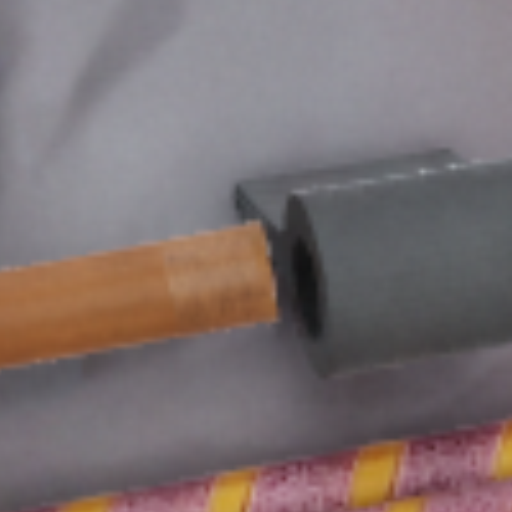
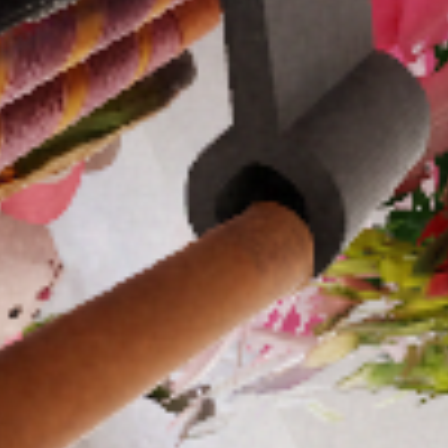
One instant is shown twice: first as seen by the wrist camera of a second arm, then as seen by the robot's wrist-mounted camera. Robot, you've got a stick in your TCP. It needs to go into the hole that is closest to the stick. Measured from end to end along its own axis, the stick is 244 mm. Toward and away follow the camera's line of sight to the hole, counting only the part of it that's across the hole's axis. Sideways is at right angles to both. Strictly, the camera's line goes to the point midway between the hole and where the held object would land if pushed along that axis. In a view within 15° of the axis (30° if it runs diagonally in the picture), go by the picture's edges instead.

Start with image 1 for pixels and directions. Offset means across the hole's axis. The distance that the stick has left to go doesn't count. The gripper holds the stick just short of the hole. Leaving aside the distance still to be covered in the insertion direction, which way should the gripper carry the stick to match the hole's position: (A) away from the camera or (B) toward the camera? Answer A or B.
A
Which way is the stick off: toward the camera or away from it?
Toward the camera, 5.3 mm.
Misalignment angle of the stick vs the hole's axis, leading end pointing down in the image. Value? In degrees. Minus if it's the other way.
-0.5
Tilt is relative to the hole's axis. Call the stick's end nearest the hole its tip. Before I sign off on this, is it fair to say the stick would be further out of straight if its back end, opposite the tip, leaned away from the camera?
Yes
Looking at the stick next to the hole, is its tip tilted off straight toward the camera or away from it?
Its tip is tilted off toward the camera.
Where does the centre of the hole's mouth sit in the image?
(306, 288)
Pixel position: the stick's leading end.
(271, 271)
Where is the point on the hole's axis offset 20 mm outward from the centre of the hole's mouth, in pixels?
(221, 303)
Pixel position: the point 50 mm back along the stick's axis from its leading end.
(46, 312)
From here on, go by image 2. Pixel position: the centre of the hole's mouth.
(261, 212)
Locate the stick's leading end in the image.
(273, 248)
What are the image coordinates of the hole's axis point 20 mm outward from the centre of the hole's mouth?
(219, 254)
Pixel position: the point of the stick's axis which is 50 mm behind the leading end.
(134, 336)
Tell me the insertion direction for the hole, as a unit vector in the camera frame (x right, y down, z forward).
[0.56, -0.46, 0.69]
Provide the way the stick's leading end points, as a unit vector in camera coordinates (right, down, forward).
[0.62, -0.32, 0.71]
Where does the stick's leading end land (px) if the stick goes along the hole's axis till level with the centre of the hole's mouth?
(289, 230)
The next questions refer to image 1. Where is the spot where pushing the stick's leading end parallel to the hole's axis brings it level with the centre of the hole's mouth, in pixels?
(308, 264)
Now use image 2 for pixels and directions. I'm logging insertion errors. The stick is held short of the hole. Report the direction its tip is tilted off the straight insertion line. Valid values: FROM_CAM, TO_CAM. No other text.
FROM_CAM
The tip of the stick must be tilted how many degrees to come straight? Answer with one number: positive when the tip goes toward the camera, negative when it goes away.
+3.7°
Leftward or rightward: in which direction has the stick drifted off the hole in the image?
Rightward
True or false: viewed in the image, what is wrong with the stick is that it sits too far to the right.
True
